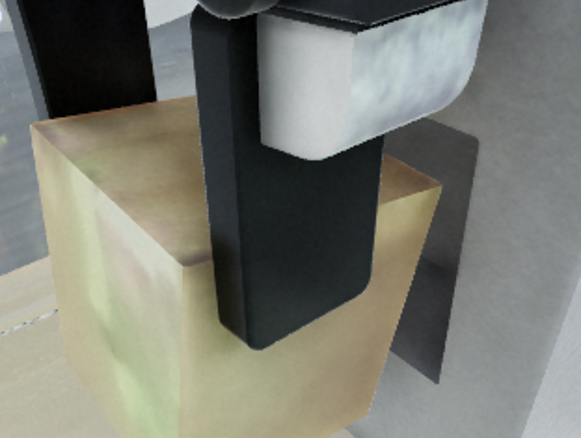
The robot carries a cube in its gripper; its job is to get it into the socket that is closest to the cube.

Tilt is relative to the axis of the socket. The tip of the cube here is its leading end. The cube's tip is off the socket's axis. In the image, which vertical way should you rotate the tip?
Up

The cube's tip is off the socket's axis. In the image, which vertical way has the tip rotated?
Down

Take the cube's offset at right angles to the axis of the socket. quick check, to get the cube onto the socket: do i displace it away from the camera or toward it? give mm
toward the camera, 7.7 mm

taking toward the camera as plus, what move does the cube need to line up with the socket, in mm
+7.7 mm

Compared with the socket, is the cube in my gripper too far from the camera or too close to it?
It's too far from the camera.

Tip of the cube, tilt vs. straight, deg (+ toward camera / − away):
-10°

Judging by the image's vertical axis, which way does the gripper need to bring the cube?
Up

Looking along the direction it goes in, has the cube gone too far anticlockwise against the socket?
No

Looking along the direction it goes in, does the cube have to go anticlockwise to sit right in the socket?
Yes

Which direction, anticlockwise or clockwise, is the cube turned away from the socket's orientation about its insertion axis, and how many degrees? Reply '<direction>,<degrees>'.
clockwise,3
